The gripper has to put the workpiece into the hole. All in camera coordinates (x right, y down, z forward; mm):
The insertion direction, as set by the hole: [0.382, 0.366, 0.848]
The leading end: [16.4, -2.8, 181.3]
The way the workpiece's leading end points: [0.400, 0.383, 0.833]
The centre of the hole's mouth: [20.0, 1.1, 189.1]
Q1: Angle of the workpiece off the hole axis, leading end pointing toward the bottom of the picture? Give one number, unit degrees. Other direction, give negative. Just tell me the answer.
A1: +1
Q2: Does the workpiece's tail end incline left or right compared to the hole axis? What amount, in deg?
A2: left, 1 degree
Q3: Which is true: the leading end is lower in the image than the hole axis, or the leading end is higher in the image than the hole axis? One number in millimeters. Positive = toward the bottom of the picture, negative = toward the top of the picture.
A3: -0.5
